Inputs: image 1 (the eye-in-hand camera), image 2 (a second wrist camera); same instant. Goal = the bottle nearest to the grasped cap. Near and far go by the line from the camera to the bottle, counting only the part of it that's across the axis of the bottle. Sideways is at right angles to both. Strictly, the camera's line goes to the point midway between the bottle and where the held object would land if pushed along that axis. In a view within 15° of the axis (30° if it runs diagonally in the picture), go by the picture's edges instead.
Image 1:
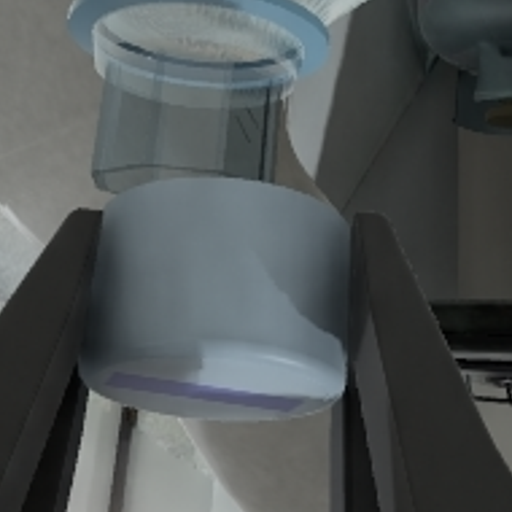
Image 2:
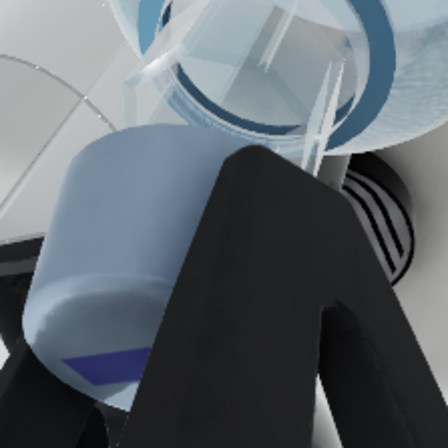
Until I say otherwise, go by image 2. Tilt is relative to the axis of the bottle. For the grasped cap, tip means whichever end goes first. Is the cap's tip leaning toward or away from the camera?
It's leaning toward the camera.
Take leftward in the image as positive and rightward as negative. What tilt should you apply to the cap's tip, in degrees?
-11.4°
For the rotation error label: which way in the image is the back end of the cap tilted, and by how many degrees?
Right, 11.4°
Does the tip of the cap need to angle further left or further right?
Further right
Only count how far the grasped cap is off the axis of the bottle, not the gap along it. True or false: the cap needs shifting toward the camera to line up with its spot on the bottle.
True
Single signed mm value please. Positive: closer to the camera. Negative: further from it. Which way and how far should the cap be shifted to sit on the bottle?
7.0
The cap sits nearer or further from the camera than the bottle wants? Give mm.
Further, 7.0 mm.
